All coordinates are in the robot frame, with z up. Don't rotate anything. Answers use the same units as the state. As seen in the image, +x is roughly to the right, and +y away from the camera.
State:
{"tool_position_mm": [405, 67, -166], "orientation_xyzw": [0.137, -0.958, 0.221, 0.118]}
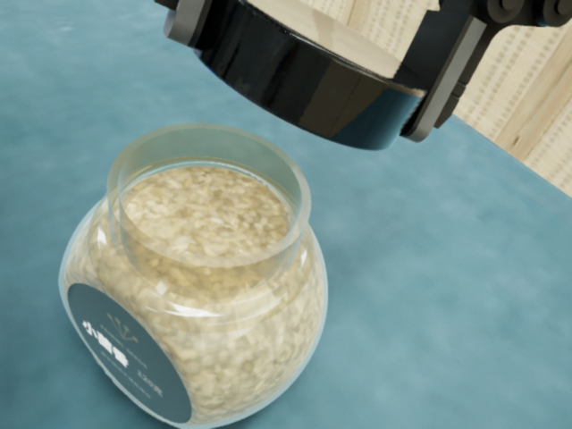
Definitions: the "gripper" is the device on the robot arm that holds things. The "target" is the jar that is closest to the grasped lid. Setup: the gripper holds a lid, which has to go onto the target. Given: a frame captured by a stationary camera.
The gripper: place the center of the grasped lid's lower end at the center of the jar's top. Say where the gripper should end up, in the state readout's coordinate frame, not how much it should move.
[388, 47, -193]
